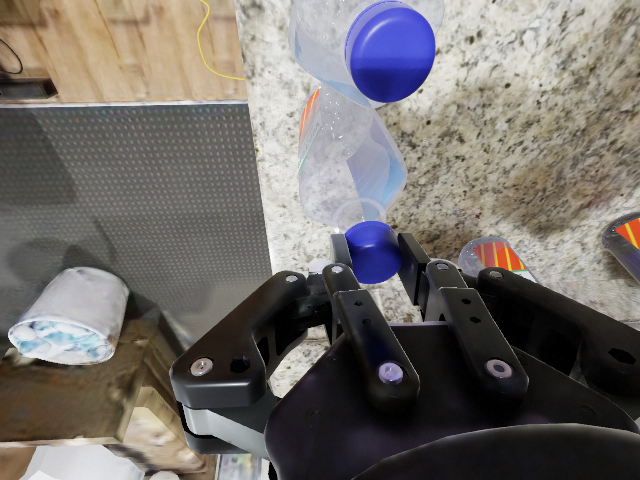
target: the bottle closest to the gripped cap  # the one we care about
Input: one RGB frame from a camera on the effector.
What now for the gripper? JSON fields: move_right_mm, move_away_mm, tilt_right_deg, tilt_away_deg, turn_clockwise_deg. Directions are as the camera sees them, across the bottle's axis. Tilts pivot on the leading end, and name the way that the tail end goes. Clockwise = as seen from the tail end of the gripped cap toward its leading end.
{"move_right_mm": -2.1, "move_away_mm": 0.1, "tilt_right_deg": 1, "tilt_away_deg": 5, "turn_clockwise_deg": 0}
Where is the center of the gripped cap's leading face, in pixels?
(368, 243)
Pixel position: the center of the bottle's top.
(362, 236)
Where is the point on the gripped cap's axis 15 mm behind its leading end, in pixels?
(372, 262)
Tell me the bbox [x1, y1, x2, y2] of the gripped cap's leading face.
[340, 220, 396, 263]
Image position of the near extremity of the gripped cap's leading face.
(363, 221)
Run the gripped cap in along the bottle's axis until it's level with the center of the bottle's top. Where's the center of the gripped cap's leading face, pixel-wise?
(366, 235)
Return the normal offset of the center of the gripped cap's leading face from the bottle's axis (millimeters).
2.1 mm
